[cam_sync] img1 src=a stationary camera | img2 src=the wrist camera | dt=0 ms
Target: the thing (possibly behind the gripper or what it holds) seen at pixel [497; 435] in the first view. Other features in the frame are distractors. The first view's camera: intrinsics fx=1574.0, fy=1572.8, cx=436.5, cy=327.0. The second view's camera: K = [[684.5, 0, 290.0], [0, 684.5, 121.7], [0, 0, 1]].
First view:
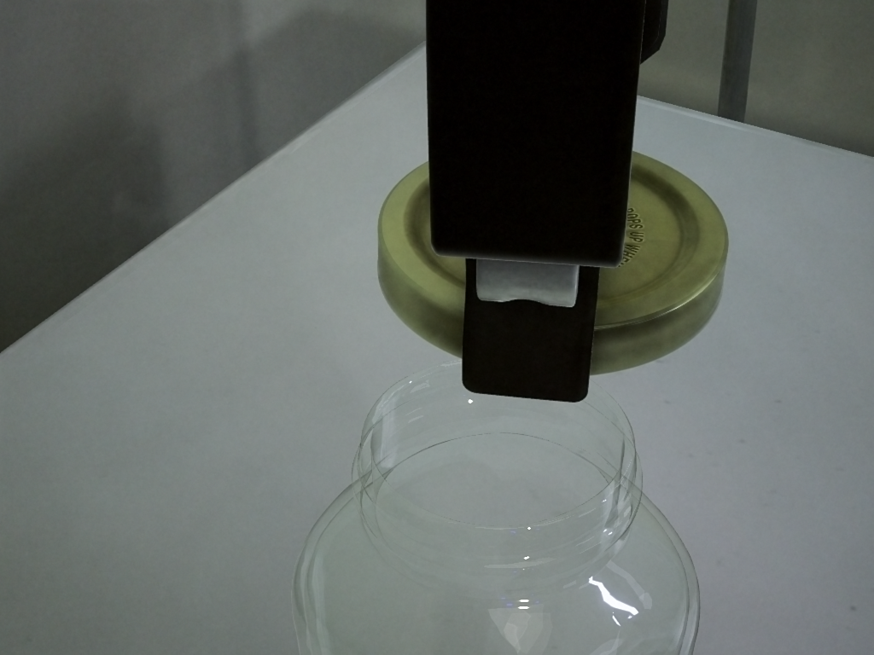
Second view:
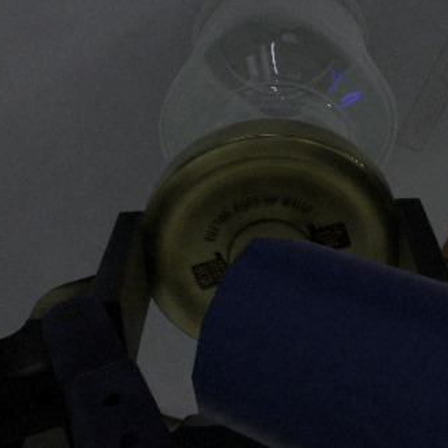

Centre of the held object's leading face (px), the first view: [549, 270]
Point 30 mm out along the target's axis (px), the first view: [499, 318]
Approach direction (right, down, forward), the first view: [0.01, 0.81, 0.59]
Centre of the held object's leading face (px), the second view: [271, 232]
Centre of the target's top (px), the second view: [274, 184]
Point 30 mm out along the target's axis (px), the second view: [273, 237]
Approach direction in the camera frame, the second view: [-0.01, -0.41, 0.91]
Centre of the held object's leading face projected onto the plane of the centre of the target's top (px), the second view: [273, 158]
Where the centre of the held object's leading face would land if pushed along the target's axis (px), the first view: [542, 438]

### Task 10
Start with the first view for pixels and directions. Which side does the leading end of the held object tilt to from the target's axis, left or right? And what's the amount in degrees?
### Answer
Left, 1°

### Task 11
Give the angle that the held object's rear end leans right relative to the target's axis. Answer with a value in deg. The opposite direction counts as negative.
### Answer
+1

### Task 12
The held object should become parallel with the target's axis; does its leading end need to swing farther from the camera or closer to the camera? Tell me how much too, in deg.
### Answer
Closer, 1°

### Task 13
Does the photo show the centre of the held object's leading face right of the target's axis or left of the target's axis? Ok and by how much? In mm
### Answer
Right, 9.4 mm

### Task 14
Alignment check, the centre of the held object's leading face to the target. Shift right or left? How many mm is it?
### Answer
Left, 9.4 mm
